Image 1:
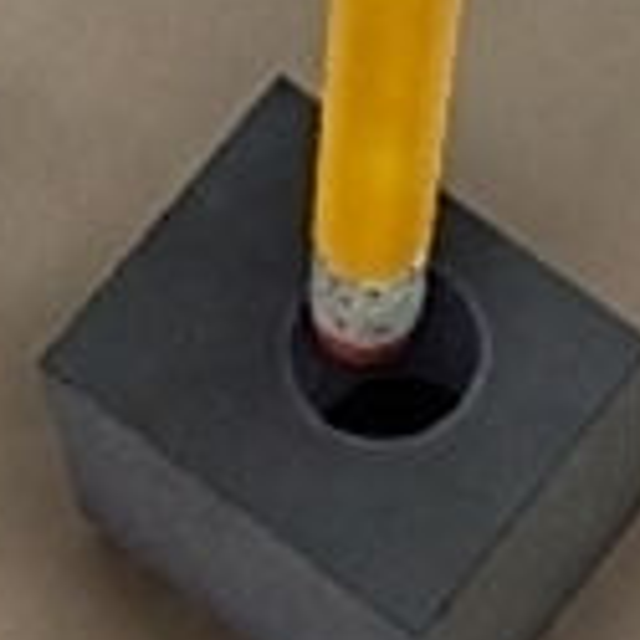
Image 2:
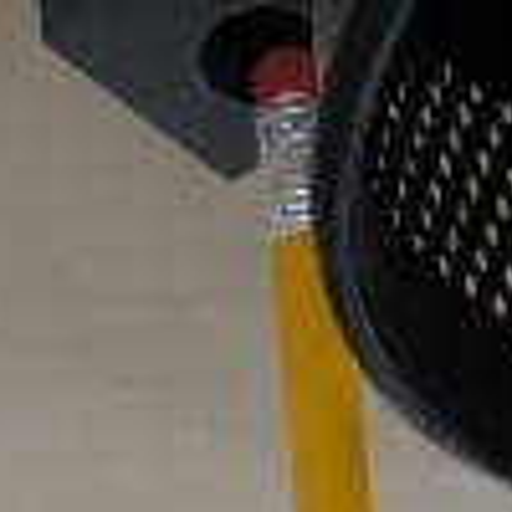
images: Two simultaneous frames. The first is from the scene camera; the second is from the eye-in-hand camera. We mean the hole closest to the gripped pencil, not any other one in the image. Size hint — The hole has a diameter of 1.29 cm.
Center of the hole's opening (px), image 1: [384, 348]
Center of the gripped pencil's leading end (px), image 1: [364, 317]
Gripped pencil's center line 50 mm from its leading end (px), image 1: [392, 36]
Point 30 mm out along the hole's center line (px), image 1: [367, 196]
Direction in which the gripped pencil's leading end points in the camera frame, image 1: [-0.14, 0.42, 0.89]
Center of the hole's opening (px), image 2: [265, 58]
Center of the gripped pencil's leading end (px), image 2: [288, 66]
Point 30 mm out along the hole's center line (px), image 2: [300, 374]
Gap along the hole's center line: 1 mm
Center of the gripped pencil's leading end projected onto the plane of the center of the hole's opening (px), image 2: [286, 51]
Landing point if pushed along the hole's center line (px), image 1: [365, 324]

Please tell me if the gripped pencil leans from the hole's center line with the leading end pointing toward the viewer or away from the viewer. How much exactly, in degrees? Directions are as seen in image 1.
0°

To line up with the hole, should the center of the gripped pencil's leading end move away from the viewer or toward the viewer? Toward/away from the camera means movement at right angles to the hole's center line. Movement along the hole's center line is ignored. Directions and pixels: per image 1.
Toward

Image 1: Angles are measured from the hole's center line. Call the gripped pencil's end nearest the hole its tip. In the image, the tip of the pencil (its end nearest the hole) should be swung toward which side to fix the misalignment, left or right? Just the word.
right

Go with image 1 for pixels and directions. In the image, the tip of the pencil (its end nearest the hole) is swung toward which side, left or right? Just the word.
left

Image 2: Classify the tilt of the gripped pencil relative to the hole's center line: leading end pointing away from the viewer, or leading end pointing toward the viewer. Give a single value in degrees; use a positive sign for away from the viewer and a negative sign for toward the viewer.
-4
